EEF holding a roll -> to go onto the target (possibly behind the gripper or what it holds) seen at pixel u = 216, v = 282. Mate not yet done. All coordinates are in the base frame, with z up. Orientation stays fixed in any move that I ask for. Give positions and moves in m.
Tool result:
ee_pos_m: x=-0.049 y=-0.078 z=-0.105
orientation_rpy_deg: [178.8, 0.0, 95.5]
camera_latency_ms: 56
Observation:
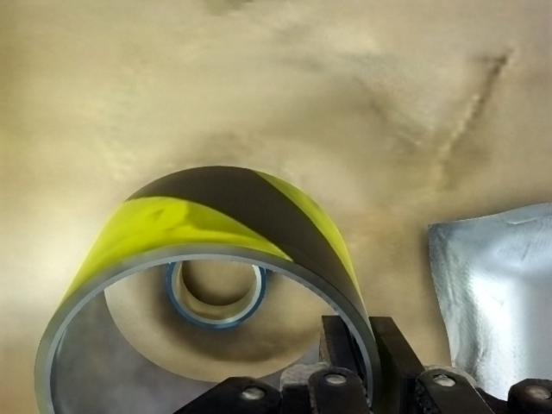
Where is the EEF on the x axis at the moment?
-0.049

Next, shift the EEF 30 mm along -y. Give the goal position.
x=-0.049 y=-0.108 z=-0.105
